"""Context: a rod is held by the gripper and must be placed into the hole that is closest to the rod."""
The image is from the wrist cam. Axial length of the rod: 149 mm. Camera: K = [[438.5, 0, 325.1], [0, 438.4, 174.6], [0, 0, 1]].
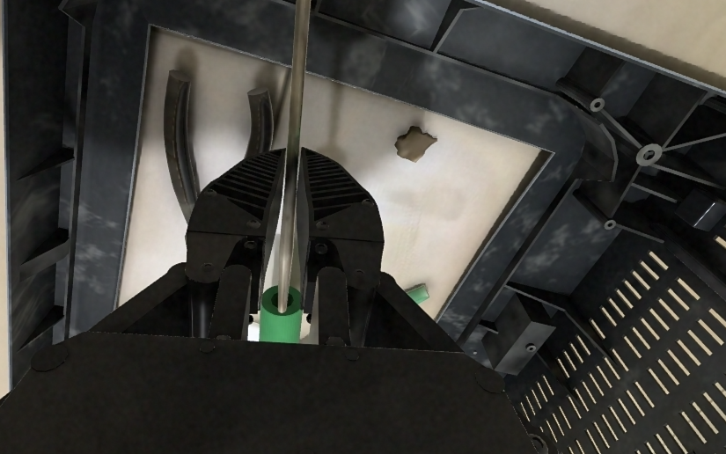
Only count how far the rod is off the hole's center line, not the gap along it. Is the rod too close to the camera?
Yes.
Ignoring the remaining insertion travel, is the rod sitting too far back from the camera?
No.
